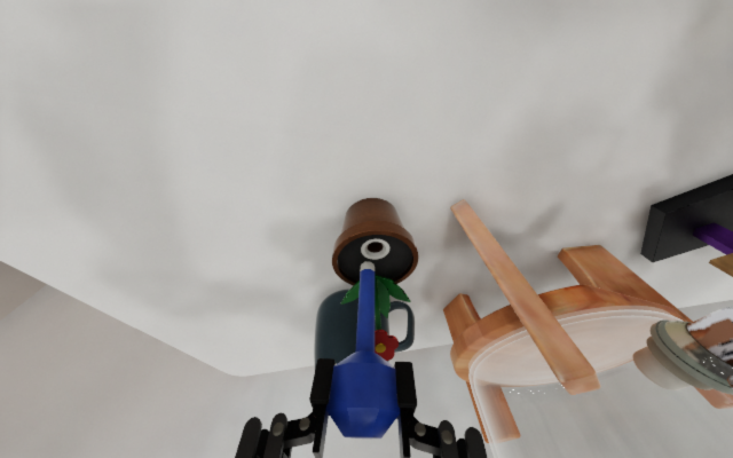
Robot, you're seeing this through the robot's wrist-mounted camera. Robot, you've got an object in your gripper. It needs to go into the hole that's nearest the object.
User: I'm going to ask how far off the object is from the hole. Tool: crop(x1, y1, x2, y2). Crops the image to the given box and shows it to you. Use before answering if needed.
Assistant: crop(310, 220, 430, 340)
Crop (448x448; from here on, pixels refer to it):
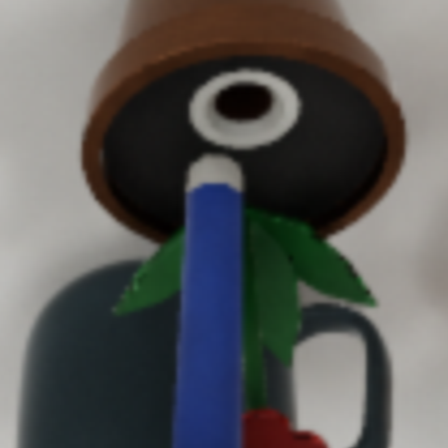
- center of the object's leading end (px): (215, 168)
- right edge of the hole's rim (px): (281, 108)
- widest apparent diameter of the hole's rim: 74 px
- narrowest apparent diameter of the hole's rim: 52 px
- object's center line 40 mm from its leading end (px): (209, 376)
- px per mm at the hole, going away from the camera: 3.5
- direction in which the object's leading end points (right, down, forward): [0.03, -0.70, 0.71]
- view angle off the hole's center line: 45°
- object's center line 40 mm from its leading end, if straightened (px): (226, 366)
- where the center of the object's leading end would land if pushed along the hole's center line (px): (212, 113)
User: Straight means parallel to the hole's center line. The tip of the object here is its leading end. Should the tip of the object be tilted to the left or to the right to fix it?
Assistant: The tip should be tilted to the left.
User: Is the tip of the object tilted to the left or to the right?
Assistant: The tip is tilted to the right.
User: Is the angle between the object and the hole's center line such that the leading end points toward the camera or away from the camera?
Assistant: toward
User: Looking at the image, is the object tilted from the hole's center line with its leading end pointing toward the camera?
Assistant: yes
